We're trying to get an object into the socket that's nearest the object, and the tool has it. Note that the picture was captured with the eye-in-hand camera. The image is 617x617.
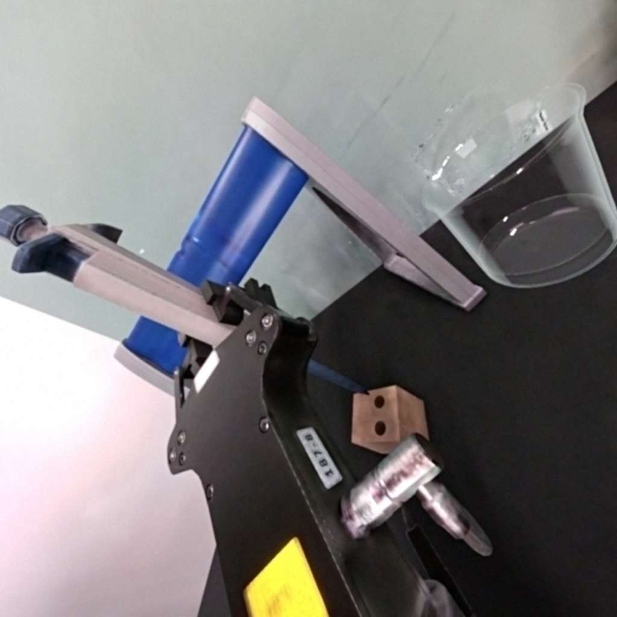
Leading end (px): [368, 394]
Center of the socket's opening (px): [379, 401]
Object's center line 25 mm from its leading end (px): [349, 384]
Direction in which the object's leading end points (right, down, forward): [0.78, 0.48, 0.40]
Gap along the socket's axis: 20.5 mm
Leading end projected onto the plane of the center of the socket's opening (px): [383, 401]
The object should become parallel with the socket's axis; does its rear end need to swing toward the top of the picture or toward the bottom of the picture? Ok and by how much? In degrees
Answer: 1° up
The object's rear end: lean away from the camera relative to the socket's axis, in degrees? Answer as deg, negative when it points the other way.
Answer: -1
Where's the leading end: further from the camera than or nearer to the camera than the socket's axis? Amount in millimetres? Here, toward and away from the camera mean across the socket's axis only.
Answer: 4.0 mm nearer
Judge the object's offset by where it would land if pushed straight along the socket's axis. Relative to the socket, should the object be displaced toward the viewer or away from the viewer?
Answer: Away from the viewer
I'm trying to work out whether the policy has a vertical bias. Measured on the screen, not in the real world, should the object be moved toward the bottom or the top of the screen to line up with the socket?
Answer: Bottom
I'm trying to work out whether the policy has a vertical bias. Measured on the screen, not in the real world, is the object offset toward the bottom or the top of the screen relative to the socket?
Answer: Top
